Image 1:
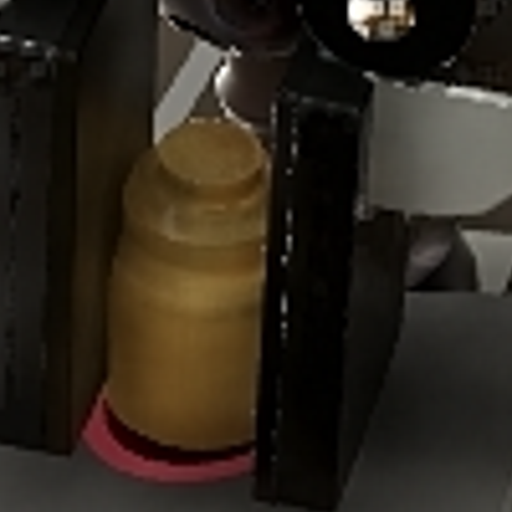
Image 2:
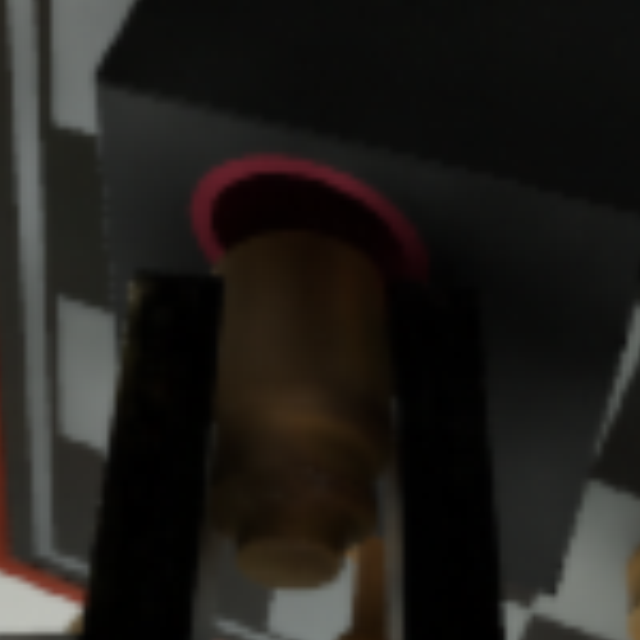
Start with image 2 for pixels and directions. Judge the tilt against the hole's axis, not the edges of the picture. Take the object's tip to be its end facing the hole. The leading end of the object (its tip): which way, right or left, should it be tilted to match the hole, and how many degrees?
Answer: Right, 14.3°

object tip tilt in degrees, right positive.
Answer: -14.3

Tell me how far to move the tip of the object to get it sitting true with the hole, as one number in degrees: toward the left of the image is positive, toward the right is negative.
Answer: -14.3°

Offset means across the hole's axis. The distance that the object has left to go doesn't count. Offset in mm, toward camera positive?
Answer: -2.3 mm

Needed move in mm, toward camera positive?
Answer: 2.3 mm
